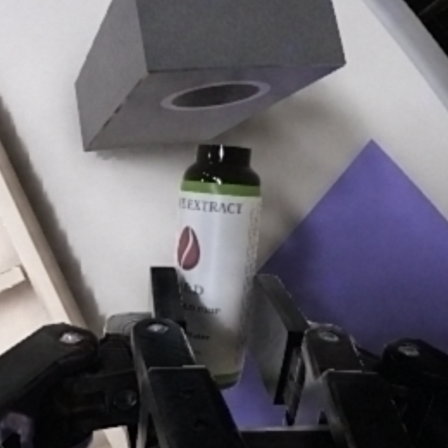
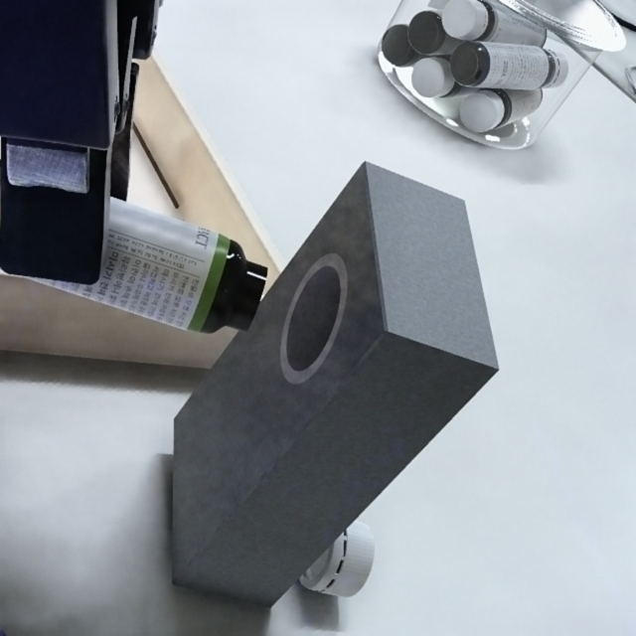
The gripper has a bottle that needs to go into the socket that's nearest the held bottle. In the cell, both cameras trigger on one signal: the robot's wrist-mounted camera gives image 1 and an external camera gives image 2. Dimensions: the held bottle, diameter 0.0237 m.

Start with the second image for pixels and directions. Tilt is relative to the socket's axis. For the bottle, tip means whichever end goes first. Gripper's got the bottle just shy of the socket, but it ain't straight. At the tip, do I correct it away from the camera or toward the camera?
Away
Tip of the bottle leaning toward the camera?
Yes
